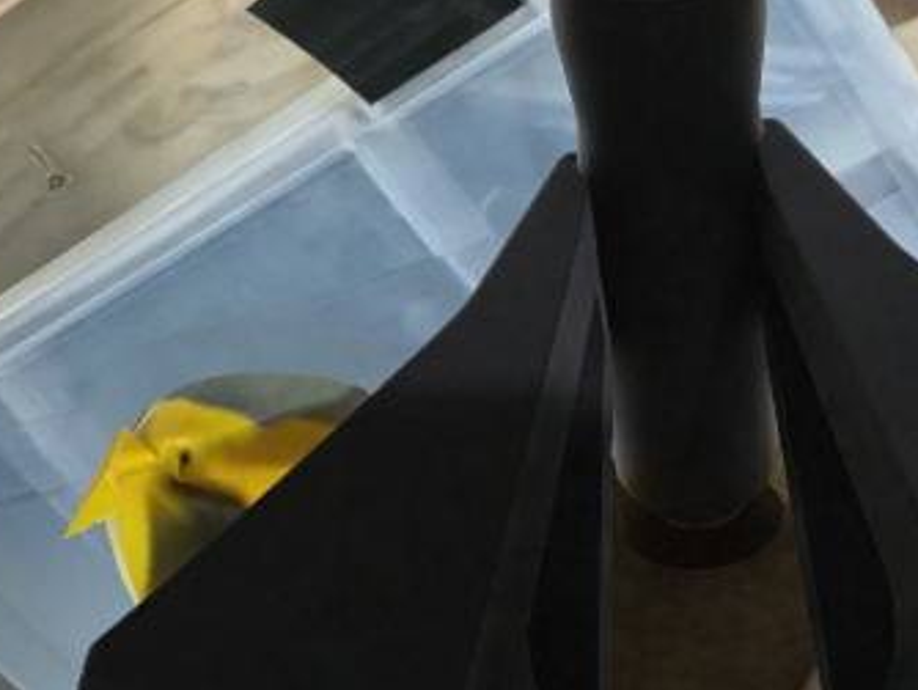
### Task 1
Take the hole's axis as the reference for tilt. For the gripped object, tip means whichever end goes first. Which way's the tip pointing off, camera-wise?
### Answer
Away from the camera.

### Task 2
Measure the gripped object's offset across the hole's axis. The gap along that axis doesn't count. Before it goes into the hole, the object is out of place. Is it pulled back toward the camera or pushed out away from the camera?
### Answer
Pushed out

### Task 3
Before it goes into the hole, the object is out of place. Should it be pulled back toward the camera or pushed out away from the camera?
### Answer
Pulled back
